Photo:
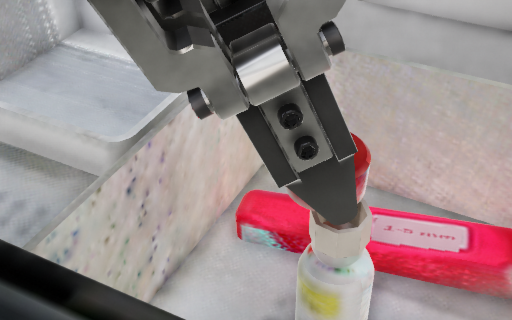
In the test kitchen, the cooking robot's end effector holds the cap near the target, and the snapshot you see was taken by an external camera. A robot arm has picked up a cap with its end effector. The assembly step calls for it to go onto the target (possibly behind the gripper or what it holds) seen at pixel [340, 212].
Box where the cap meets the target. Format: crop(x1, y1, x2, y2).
crop(230, 110, 400, 280)
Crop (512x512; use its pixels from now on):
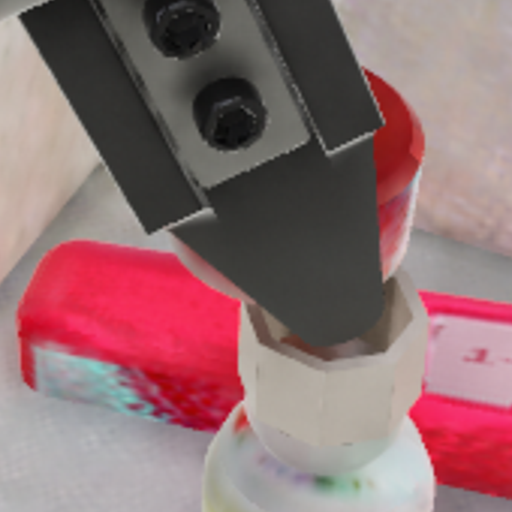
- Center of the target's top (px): [334, 307]
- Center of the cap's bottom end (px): [286, 225]
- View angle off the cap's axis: 46°
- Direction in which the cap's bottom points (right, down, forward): [0.00, 0.74, 0.68]
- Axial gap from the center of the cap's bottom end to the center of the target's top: 7.2 mm
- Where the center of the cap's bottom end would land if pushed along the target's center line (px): [282, 282]

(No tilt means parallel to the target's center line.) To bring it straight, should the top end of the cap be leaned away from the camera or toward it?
Lean it 4 degrees away from the camera.

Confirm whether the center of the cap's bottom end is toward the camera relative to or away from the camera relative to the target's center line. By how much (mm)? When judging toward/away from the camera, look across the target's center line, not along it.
Away, 2.9 mm
